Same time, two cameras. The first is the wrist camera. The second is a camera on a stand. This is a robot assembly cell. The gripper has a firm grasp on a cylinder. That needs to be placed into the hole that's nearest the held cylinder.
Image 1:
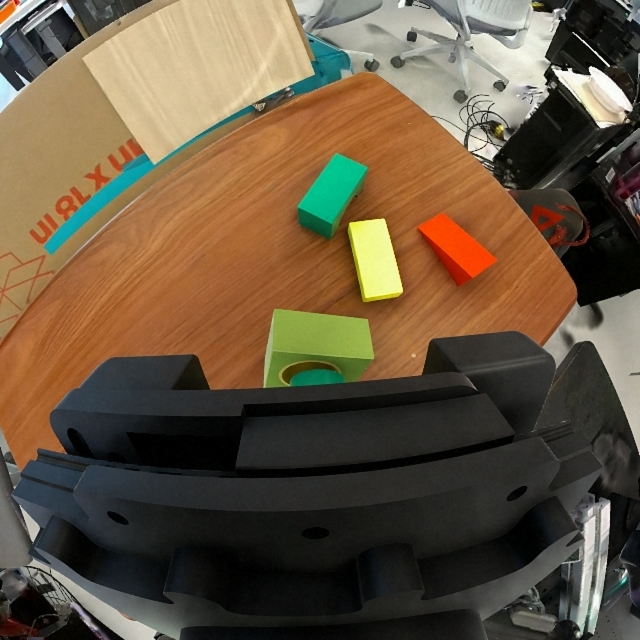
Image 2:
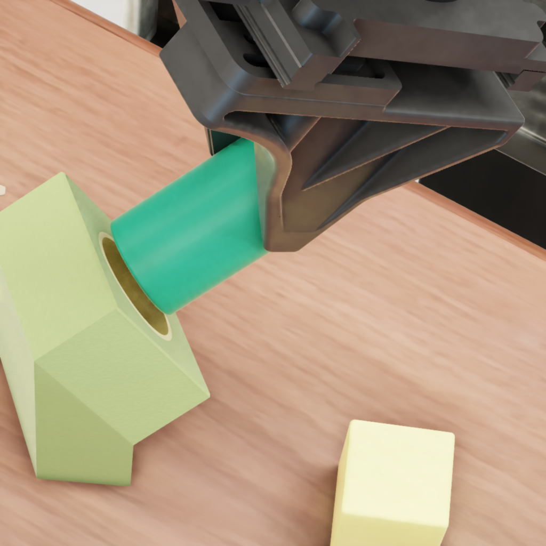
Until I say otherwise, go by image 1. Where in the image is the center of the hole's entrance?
[310, 376]
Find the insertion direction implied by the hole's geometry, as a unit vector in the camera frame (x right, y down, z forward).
[-0.05, -0.79, 0.61]
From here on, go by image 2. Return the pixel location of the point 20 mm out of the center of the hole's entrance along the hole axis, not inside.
[197, 246]
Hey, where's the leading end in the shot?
[139, 269]
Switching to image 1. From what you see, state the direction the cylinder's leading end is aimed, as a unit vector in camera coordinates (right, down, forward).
[-0.05, -0.81, 0.58]
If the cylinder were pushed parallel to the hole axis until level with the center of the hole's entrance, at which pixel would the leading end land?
[317, 376]
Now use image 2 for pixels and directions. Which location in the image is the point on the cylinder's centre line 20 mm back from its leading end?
[202, 229]
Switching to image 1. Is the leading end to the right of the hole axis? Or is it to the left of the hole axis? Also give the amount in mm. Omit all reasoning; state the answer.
3.8 mm right
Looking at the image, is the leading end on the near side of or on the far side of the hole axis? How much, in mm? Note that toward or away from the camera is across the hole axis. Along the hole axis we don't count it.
0.3 mm to the far side
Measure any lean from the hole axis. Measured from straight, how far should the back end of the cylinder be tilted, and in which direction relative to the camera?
2°, toward the camera
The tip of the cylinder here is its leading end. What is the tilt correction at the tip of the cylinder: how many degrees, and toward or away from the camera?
2° away from the camera
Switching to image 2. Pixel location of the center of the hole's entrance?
[135, 286]
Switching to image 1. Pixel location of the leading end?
[317, 380]
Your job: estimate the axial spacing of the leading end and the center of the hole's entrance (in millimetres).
3.0
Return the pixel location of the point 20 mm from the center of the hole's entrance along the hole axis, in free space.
[311, 410]
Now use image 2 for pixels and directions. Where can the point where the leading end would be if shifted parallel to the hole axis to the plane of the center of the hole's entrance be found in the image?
[130, 275]
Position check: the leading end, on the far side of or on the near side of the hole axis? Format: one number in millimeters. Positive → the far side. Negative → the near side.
2.0
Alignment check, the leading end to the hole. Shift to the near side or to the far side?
near side
